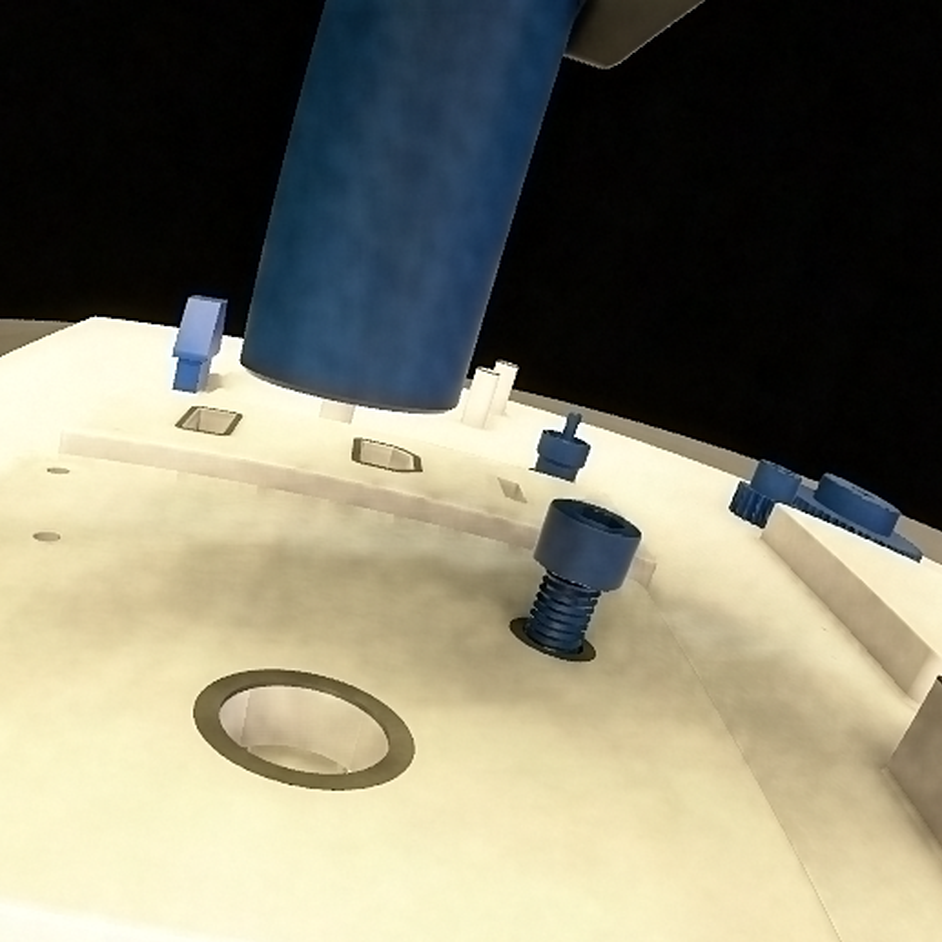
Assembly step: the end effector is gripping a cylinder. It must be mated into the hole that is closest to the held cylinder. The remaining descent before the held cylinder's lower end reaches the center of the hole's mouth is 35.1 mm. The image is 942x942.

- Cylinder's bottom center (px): [348, 385]
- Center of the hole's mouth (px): [305, 724]
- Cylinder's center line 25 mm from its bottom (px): [433, 64]
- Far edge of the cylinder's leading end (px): [354, 370]
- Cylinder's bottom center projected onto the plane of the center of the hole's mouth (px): [258, 773]

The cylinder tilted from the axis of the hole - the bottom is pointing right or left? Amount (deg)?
Right, 1°

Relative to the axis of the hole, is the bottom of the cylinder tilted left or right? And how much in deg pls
Right, 1°

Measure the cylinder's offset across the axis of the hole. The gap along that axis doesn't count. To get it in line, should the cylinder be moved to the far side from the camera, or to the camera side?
To the far side from the camera, 10 mm.

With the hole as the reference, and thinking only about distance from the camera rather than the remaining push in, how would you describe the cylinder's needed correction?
Further from the camera
